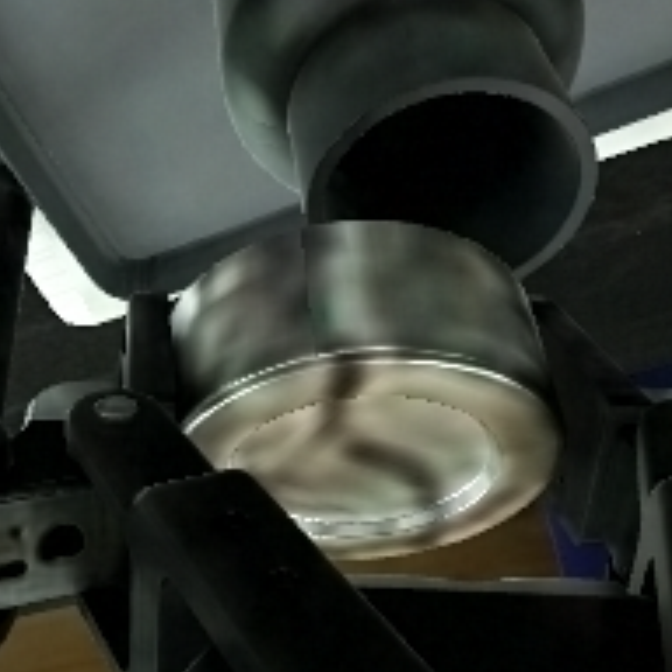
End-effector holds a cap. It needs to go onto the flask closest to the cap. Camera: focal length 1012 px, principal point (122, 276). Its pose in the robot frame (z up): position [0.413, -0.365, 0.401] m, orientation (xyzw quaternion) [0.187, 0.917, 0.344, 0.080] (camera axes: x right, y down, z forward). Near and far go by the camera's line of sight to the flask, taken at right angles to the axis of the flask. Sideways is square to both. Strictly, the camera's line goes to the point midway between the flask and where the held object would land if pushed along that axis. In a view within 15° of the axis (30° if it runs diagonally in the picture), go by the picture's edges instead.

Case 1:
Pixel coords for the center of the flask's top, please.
(449, 201)
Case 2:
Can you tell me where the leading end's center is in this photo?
(341, 343)
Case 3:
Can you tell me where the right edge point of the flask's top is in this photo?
(600, 159)
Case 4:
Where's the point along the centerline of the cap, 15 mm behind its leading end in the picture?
(353, 423)
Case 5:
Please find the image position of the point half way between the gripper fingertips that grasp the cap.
(328, 338)
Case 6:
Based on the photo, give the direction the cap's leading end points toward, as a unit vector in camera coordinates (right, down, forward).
[0.03, -0.75, 0.66]
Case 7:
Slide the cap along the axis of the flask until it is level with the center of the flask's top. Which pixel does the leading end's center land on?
(321, 244)
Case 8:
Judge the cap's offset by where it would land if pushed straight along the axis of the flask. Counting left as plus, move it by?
-22.3 mm
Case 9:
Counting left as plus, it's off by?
22.3 mm
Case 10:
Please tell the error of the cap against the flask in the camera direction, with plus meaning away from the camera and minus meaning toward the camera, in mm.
+1.7 mm
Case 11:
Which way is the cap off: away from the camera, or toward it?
away
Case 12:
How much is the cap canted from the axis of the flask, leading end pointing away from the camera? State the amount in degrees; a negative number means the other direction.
-6
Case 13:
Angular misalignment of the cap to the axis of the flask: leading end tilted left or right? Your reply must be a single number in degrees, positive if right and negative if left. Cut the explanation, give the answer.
3
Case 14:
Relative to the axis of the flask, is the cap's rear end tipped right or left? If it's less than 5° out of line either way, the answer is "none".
none
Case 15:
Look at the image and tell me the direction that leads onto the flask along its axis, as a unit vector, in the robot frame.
[0.00, 0.00, -1.00]
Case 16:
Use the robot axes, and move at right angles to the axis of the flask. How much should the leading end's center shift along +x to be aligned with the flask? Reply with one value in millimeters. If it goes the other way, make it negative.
-22.3
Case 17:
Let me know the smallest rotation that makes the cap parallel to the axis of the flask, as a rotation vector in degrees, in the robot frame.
[6, -3, 0]
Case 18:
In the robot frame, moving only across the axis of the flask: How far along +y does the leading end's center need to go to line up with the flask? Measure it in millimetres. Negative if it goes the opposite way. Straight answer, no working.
-0.9
